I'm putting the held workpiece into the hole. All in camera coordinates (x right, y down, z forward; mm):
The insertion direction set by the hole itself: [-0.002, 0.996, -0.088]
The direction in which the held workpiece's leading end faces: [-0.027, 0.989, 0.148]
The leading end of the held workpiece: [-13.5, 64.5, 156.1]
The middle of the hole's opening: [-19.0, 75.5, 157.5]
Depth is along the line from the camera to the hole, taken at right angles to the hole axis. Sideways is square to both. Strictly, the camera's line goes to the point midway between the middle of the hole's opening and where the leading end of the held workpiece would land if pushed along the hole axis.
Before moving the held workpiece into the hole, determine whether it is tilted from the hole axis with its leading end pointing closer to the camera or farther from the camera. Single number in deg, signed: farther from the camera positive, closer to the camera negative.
13.6
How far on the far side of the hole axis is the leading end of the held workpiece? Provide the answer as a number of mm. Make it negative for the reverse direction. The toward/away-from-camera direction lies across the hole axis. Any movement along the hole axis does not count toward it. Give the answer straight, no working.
-2.9
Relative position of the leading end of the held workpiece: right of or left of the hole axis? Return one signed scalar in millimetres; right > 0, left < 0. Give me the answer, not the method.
5.2
